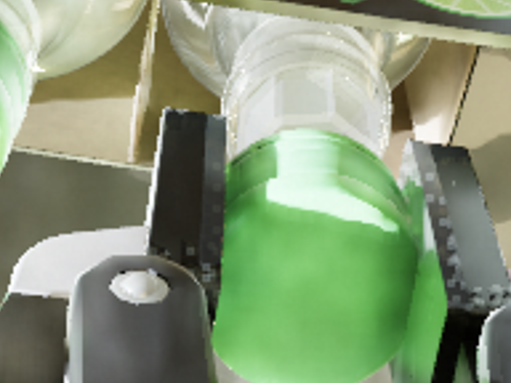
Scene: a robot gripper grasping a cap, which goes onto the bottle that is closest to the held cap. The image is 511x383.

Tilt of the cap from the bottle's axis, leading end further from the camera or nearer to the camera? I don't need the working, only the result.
Further
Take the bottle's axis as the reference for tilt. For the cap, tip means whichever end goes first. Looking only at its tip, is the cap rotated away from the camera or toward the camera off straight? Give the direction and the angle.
Away from the camera, 5°
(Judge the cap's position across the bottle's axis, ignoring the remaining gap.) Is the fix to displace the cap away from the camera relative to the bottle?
Yes
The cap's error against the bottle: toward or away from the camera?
Toward
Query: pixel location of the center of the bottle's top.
[309, 178]
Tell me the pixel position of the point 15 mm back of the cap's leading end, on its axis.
[310, 285]
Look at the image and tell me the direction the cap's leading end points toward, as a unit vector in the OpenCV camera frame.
[-0.11, -0.21, 0.97]
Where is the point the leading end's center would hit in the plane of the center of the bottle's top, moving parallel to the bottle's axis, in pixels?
[302, 164]
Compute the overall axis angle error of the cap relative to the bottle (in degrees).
5°
